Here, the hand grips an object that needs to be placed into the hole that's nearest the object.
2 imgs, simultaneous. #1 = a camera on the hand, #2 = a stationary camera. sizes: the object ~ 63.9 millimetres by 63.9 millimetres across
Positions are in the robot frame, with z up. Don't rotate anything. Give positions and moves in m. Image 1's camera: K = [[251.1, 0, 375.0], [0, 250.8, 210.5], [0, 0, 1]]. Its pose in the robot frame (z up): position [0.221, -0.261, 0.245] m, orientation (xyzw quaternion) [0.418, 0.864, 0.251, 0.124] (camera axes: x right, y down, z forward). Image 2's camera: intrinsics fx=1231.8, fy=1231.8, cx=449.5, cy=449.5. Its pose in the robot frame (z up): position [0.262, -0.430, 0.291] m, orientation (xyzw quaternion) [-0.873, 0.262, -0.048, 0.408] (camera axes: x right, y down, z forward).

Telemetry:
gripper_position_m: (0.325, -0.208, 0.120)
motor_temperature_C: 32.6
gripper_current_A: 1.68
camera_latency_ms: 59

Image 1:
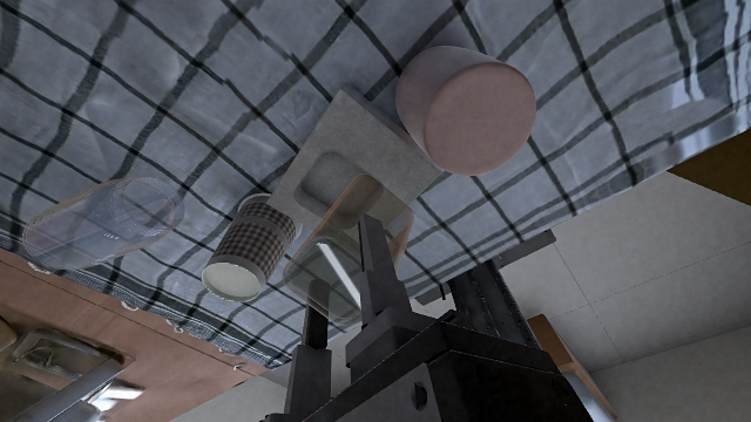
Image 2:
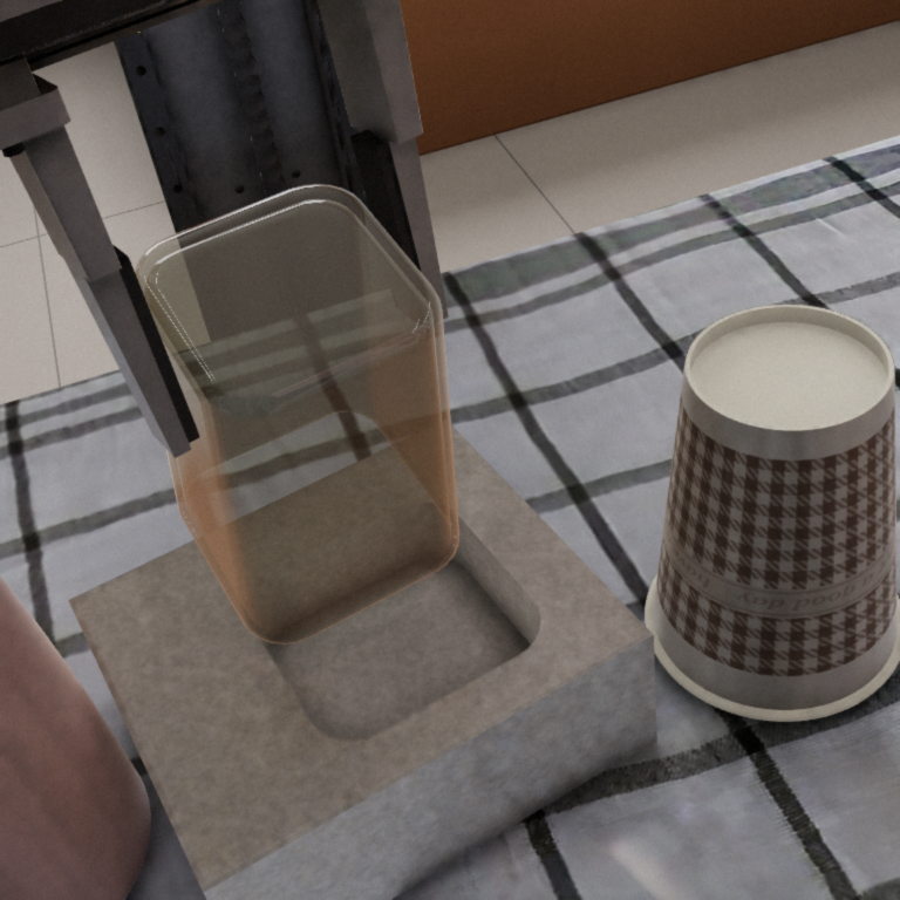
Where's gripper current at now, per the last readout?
1.68 A
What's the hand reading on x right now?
0.325
